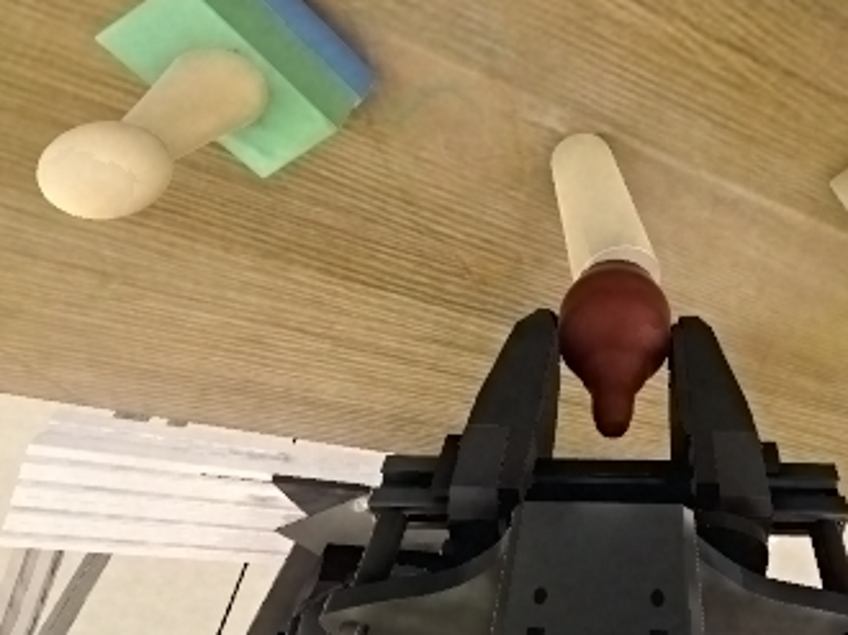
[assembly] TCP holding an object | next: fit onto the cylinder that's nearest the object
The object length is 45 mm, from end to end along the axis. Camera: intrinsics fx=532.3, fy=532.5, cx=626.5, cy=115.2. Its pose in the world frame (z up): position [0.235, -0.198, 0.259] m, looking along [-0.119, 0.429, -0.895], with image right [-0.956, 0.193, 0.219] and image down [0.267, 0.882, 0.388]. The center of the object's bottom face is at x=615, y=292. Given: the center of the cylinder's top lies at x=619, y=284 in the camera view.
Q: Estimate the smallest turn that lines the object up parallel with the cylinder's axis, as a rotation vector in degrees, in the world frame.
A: [-3, -12, 0]
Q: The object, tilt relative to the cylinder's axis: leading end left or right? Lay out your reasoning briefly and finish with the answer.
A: Leading end at x=615, y=292
30 mm back along its center line: x=613, y=374
If it were straight, that would be at x=639, y=373
The difference has a component of 25.1 px left
At about 3.96 px/mm, that's 25.1 / 3.96 = 6.3 mm
Its rear end leans asin(6.3 / 30) = 12° that way, so its leading end points right
Answer: Right
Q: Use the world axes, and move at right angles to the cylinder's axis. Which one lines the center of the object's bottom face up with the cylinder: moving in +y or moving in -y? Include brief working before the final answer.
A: Move right ≈ 1.9 mm, along [-1.00, -0.02, 0.00]
Move away from the camera ≈ 8.5 mm, along [-0.02, 1.00, 0.00]
y: 1.9 × -0.02 + 8.5 × 1.0 = 8.5 mm
Answer: +y
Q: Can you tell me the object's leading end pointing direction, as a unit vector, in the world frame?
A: [-0.21, 0.05, -0.98]
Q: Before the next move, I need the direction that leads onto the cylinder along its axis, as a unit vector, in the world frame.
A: [0.00, 0.00, -1.00]
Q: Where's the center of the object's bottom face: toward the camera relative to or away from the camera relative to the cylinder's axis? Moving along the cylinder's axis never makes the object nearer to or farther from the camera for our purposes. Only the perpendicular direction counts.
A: Toward
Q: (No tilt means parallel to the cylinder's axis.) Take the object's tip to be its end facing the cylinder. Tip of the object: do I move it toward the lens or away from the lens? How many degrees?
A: Toward the lens, 3°
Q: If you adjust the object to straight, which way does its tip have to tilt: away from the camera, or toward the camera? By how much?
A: Toward the camera, 3 degrees
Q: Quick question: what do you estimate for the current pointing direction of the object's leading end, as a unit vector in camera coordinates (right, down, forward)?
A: [0.00, -0.39, 0.92]
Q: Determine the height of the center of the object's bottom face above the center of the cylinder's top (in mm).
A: 12.4
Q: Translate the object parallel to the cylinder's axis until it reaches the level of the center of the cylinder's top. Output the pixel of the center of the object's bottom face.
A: x=608, y=266
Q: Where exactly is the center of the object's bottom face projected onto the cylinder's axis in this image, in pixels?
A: x=627, y=310
